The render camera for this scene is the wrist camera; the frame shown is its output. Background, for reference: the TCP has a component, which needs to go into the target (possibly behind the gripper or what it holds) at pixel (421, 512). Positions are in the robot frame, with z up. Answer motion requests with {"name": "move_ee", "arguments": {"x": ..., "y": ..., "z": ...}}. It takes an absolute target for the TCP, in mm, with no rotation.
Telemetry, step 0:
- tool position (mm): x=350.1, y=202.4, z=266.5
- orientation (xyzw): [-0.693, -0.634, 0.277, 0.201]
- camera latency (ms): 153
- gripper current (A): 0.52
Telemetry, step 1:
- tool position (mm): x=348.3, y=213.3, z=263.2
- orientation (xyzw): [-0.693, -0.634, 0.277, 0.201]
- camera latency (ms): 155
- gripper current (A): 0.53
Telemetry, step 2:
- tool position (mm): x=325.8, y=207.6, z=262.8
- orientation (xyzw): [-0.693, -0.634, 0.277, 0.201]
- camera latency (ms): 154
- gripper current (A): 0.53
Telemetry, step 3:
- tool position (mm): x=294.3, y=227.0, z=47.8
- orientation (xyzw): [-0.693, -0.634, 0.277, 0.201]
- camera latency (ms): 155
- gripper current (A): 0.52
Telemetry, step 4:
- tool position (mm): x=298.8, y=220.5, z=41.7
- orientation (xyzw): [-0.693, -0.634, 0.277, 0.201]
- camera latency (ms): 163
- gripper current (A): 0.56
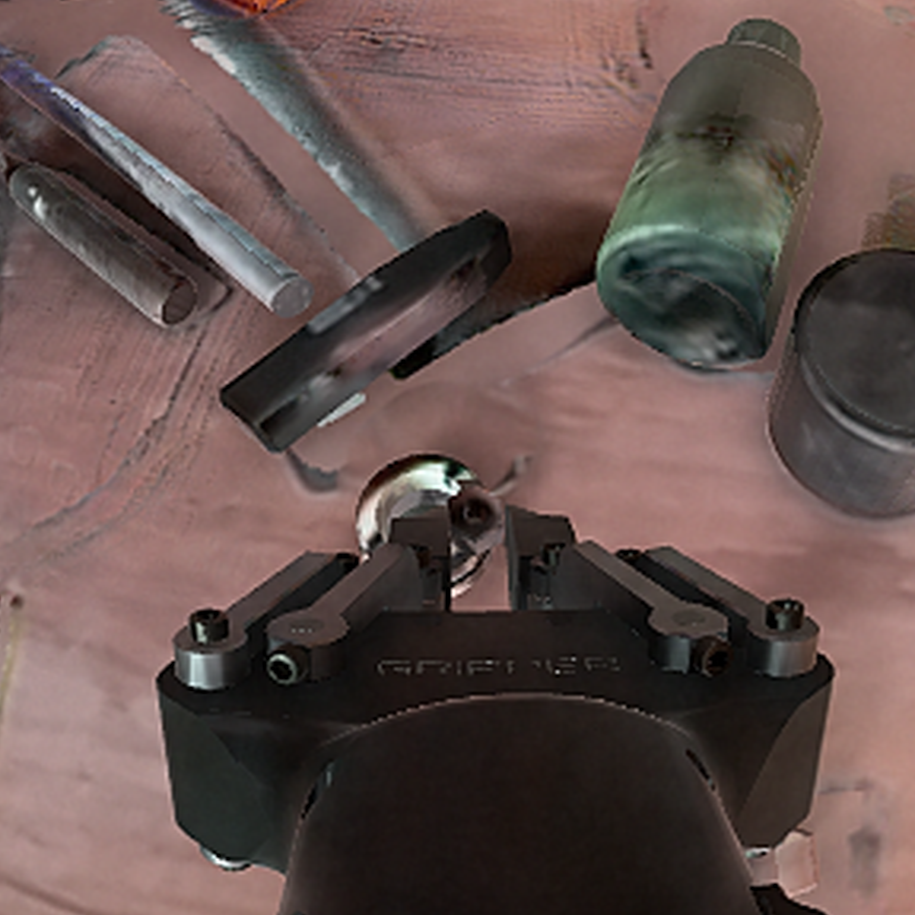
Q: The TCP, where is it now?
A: x=298.8, y=220.5, z=41.7
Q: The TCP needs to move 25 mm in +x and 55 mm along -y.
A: {"name": "move_ee", "arguments": {"x": 323.8, "y": 165.5, "z": 41.7}}
